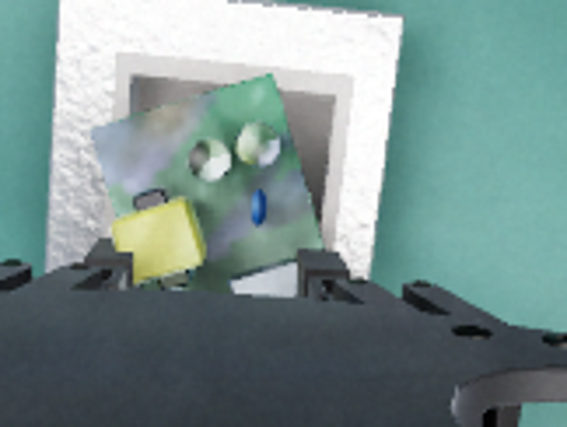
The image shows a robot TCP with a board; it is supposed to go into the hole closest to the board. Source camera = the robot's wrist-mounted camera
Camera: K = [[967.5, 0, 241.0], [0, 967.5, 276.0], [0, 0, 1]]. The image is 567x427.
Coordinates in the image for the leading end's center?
(218, 223)
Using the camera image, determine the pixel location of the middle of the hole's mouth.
(220, 217)
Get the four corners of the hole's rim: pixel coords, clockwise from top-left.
(130, 73), (336, 94), (306, 353), (112, 330)
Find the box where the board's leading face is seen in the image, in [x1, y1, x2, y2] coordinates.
[88, 72, 344, 368]
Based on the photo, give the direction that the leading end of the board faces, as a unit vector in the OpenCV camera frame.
[-0.02, -0.12, 0.99]
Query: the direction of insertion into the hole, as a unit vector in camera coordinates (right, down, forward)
[0.07, -0.23, 0.97]
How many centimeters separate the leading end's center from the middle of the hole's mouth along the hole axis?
Hard to tell from nearly end-on: roughly 0.20 to 2.20 cm. A side view would help.
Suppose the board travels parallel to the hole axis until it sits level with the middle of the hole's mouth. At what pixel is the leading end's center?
(221, 217)
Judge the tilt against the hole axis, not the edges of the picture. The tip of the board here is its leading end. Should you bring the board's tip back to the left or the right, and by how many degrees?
The right, 5.5°
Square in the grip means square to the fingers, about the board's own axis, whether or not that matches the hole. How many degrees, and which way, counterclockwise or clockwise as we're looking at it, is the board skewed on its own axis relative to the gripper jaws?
20.2 degrees counterclockwise
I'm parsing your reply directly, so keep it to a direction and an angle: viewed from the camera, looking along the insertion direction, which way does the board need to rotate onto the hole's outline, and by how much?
clockwise 22.8°
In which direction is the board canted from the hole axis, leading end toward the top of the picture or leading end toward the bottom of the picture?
Down
